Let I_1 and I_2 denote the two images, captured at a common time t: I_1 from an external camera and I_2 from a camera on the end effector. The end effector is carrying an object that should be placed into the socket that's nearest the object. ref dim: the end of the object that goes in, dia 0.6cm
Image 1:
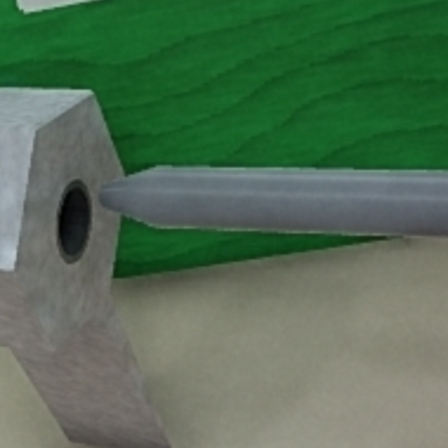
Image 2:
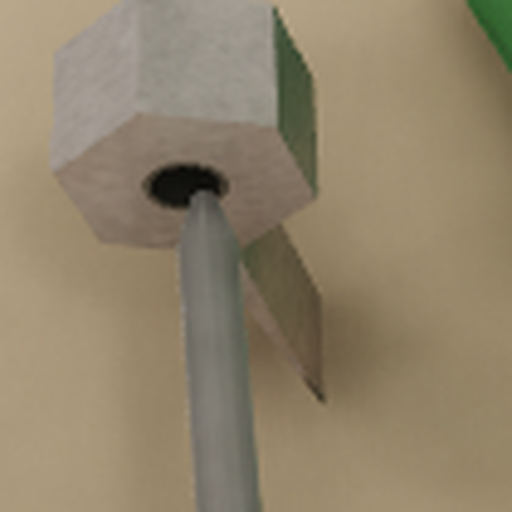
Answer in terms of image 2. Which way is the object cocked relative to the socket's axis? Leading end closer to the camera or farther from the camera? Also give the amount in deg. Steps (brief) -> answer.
If it were straight, the object would be seen about 56° from end-on
It's seen about 55° from end-on
Its rear end leans 56 - 55 = 1° closer to the camera, so its leading end points farther from the camera
=> 1 degree farther
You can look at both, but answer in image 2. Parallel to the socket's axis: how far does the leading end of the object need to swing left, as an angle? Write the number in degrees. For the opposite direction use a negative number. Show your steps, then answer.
Leading end at [203, 195]
30 mm back along its center line: [225, 465]
If it were straight, that would be at [206, 466]
The difference has a component of 18.6 px right
At about 10.95 px/mm, that's 18.6 / 10.95 = 1.7 mm
Its rear end leans asin(1.7 / 30) = 3° that way, so its leading end points left
=> -3
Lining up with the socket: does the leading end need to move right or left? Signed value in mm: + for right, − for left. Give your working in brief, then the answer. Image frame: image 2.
Leading end at [203, 195], socket at [185, 186]
Gap along the axis ≈ 2.6 mm
Pushed straight in, it lands at [203, 173]
Its miss has a component of 17.3 px right
Scale that way ≈ 10.08 px/mm
Offset = 17.3 / 10.08 = 1.7 mm
=> -1.7
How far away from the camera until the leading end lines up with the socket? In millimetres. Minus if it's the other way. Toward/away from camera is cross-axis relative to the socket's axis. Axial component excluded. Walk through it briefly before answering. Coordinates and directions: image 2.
Image 2: leading end at [203, 195], socket at [185, 186]
Image 1: leading end at [101, 195], socket at [74, 221]
Let g be the gap along the axis, d the offset away from image 2's camera, and s the offset to the right in image 2
s ≈ 1.7 mm
In image 2 it looks 0.8 mm out along the axis: 0.82 g + 0.57 d = 0.8
In image 1 it looks -2.9 mm across the axis (down is positive): 0.84 d - 0.54 s = -2.9
Solving: g = 2.6 mm, d = -2.4 mm
=> 2.4
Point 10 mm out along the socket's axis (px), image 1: [165, 228]
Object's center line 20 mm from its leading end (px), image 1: [298, 200]
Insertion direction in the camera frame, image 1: [-0.85, -0.14, 0.51]
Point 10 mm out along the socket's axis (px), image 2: [186, 271]
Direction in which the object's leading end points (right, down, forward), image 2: [-0.09, -0.78, 0.62]
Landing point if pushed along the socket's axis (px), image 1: [77, 193]
